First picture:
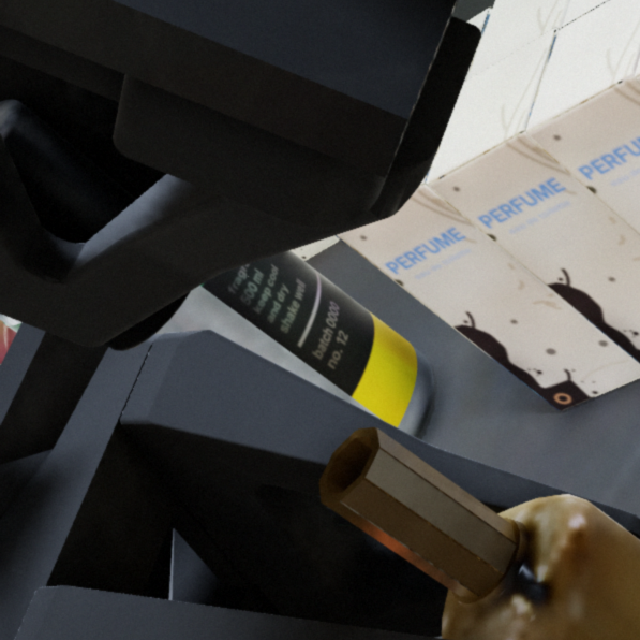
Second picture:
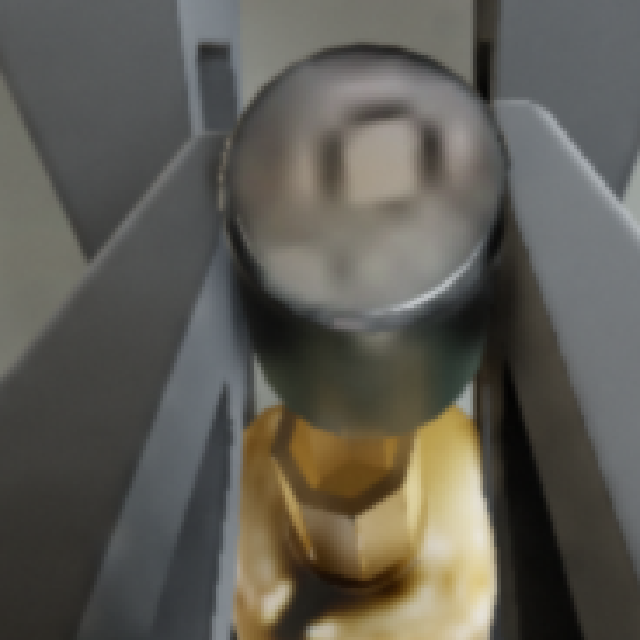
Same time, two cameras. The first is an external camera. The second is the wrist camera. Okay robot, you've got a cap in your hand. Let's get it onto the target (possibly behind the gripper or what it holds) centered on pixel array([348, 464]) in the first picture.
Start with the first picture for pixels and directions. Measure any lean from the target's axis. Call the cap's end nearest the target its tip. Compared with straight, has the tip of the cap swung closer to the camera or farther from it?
farther
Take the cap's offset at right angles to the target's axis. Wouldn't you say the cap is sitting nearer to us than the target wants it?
No
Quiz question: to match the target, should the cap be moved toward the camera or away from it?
Toward it
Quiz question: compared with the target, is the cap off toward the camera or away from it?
Away from it
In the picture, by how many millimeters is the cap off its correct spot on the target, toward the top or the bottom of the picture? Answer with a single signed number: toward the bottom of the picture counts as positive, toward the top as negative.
-3 mm
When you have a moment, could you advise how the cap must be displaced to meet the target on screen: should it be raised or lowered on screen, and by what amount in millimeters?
Lowered, 3 mm
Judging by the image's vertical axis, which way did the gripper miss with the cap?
Up
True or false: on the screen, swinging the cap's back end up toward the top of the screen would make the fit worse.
True
